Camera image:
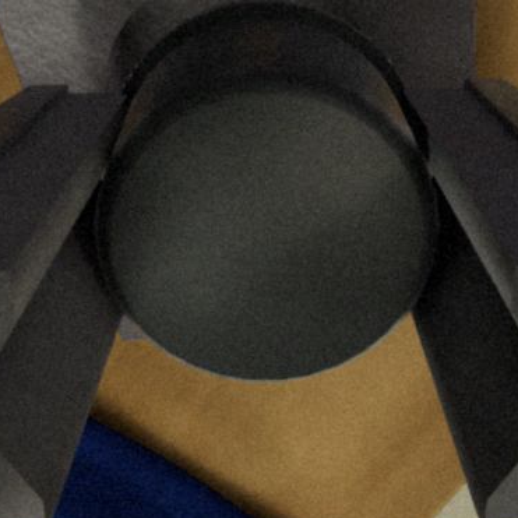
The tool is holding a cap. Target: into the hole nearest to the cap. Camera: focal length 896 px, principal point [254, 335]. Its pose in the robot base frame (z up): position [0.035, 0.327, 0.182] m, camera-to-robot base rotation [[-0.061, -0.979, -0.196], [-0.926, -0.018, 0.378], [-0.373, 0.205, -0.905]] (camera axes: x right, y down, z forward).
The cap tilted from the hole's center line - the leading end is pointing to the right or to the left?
left

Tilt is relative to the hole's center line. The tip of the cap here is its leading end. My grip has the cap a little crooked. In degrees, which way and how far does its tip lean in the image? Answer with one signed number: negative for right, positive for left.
2°

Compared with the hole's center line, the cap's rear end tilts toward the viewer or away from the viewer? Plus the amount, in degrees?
toward, 10°

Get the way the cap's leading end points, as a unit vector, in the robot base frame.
[0.34, 0.33, -0.88]

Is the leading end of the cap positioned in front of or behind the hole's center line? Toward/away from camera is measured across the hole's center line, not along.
in front

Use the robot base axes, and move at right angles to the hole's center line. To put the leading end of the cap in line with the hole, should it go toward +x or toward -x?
-x

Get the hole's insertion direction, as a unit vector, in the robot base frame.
[0.49, 0.25, -0.83]

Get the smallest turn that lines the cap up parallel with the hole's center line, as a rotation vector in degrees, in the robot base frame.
[-3, -9, -4]

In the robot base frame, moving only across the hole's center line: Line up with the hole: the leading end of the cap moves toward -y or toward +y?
+y

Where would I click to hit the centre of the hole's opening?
[242, 111]

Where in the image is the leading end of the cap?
[263, 158]

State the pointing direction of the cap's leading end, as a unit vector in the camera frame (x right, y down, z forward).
[0.00, -0.52, 0.85]

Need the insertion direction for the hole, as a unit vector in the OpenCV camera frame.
[0.04, -0.66, 0.75]

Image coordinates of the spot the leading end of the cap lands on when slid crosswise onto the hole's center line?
[235, 170]

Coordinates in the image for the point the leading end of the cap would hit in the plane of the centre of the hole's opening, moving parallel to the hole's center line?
[268, 99]
